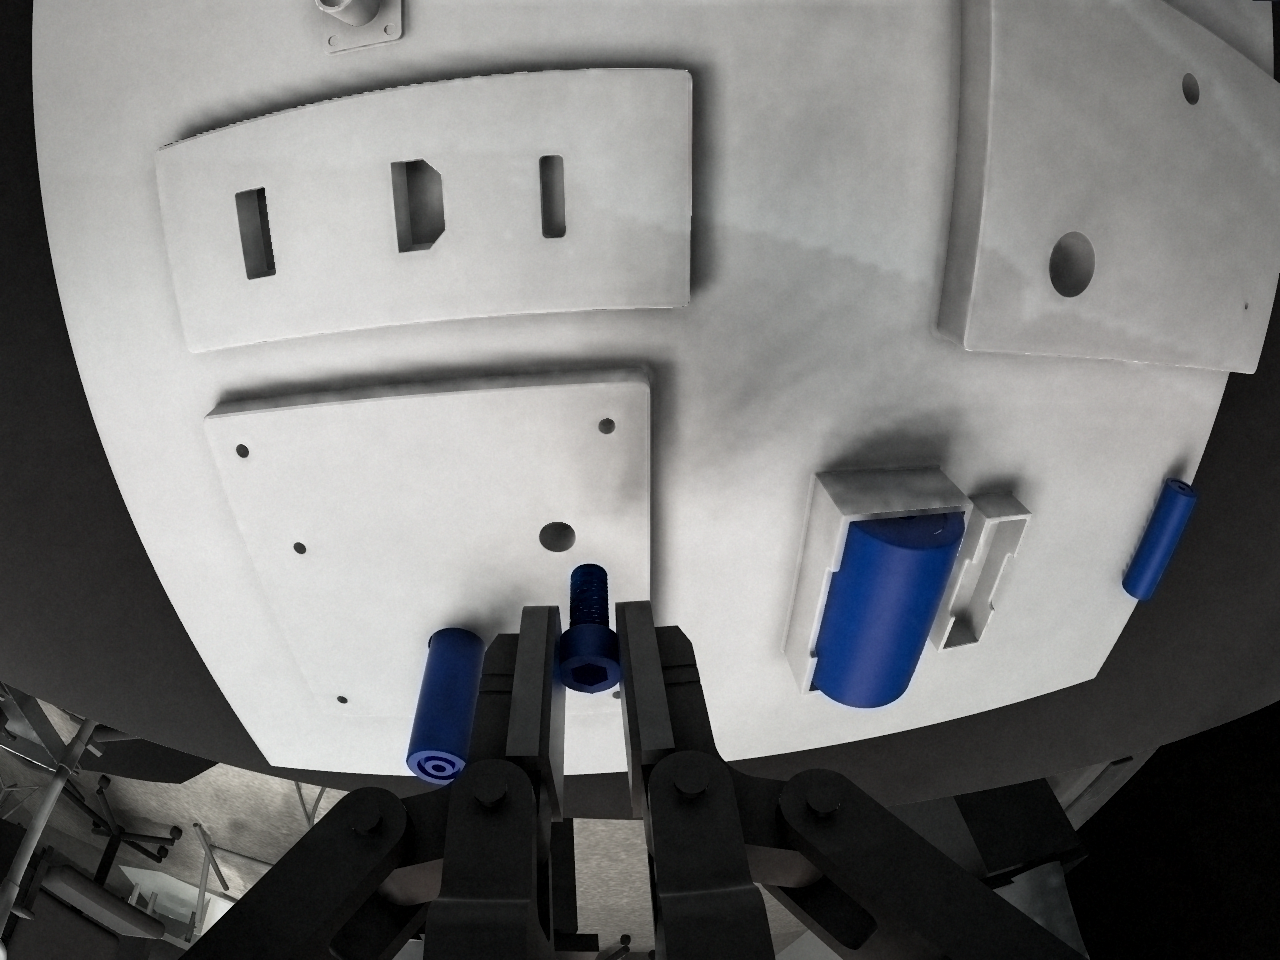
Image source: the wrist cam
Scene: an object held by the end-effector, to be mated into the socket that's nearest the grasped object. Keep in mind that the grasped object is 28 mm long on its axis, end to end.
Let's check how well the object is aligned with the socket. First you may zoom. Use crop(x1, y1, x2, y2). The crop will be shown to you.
crop(420, 490, 660, 730)
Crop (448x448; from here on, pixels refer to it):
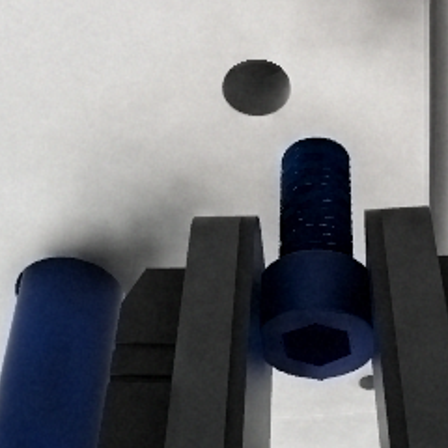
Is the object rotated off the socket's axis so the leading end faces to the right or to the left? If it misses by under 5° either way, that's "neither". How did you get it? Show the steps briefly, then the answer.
Leading end at [315, 158]
20 mm back along its center line: [316, 286]
If it were straight, that would be at [321, 275]
The difference has a component of 4.6 px to the left
At about 9.31 px/mm, that's 4.6 / 9.31 = 0.5 mm
Its rear end leans asin(0.5 / 20) = 1° that way, so its leading end points to the right
Answer: neither
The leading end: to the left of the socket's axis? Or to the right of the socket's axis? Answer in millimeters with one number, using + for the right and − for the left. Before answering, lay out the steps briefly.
Leading end at [315, 158], socket at [256, 88]
Gap along the axis ≈ 15.1 mm
Pushed straight in, it lands at [312, 87]
Its miss has a component of 55.5 px to the right
Scale that way ≈ 7.6 px/mm
Offset = 55.5 / 7.6 = 7.3 mm
Answer: 7.3
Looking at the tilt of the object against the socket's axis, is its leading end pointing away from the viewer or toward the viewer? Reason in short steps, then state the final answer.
If it were straight, the object would be seen about 39° from end-on
It's seen about 44° from end-on
Its rear end leans 44 - 39 = 5° away from the viewer, so its leading end points toward the viewer
Answer: toward
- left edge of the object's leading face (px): [281, 158]
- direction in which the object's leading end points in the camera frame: [-0.07, -0.57, 0.82]
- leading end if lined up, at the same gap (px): [254, 160]
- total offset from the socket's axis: 7.3 mm
